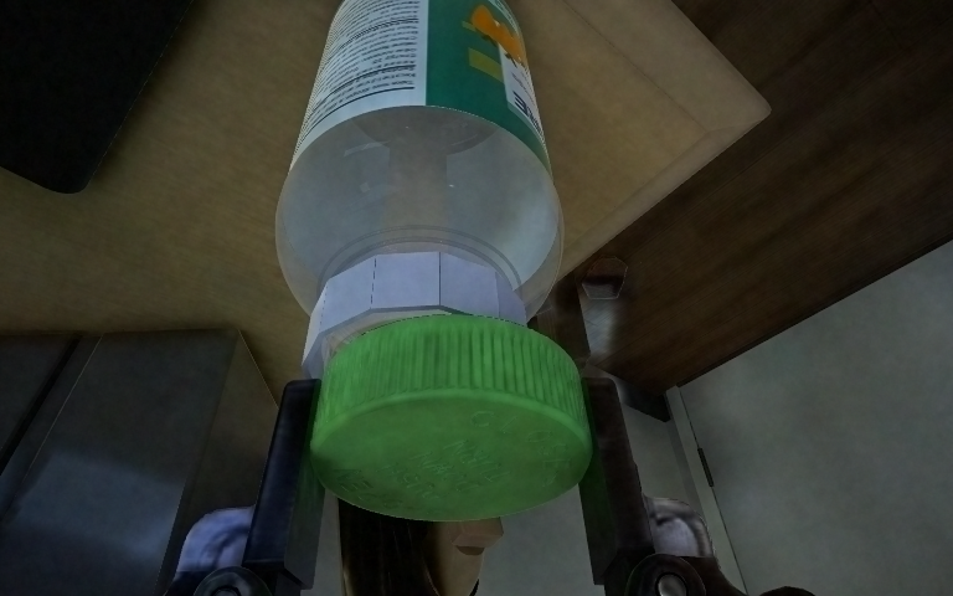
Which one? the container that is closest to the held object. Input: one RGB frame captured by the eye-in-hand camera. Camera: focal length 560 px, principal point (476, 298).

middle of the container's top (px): (419, 378)
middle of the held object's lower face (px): (452, 395)
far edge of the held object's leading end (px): (449, 453)
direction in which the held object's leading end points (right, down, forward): [-0.03, -0.74, 0.67]
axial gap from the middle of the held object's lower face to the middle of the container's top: 3.2 mm
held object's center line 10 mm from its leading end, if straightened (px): (453, 434)
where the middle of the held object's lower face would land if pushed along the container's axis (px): (452, 383)
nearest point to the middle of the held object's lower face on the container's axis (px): (419, 390)
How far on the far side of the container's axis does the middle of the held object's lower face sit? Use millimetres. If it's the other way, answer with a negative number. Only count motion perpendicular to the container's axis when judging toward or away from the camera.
2.3
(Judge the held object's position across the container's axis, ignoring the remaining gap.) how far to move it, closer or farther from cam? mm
closer, 2.3 mm
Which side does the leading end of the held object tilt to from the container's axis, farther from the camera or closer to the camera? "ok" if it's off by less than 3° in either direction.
ok
